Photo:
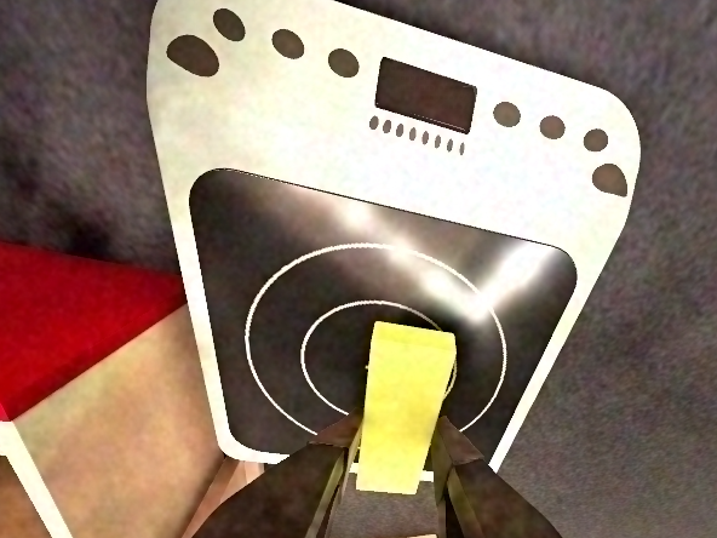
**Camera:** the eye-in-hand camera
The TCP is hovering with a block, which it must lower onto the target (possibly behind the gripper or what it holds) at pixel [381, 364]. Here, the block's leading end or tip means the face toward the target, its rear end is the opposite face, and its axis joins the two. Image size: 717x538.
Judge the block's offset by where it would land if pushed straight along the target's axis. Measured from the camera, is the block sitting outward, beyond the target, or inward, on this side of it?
Outward

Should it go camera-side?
Yes.

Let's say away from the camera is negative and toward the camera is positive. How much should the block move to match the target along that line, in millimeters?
+11 mm

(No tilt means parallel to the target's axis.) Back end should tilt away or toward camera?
toward

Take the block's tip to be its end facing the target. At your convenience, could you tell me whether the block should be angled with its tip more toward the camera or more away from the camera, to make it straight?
Away

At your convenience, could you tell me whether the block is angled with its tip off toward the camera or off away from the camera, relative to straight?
Toward

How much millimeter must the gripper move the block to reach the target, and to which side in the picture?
9 mm to the left

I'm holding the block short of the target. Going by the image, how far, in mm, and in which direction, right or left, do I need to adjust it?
9 mm, left
